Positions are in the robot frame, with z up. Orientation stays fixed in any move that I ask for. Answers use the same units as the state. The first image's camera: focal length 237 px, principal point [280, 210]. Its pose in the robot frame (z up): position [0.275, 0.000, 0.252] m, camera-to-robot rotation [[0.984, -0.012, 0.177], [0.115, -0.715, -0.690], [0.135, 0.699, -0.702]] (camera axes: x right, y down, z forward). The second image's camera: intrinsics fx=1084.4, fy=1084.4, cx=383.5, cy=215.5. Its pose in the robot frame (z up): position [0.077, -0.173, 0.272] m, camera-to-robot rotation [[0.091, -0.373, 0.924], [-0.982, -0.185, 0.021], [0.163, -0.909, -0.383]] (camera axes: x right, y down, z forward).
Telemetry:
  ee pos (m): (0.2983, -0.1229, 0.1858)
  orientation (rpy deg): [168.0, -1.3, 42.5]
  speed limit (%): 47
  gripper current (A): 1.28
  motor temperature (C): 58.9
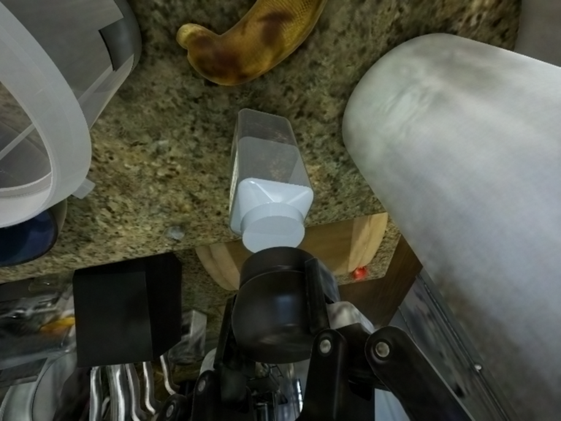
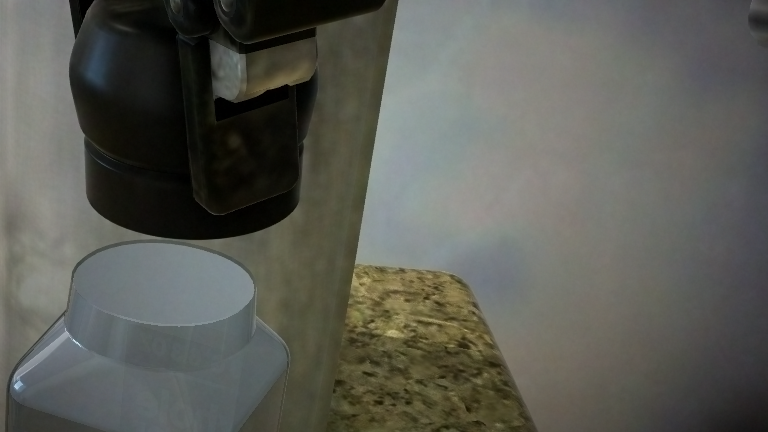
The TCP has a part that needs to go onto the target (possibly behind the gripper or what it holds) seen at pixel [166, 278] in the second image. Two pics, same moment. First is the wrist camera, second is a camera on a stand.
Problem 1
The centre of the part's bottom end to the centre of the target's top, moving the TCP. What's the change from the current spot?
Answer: (-0.0016, 0.0043, -0.0222)
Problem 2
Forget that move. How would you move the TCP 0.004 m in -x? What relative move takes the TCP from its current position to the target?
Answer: (-0.0040, 0.0000, 0.0000)
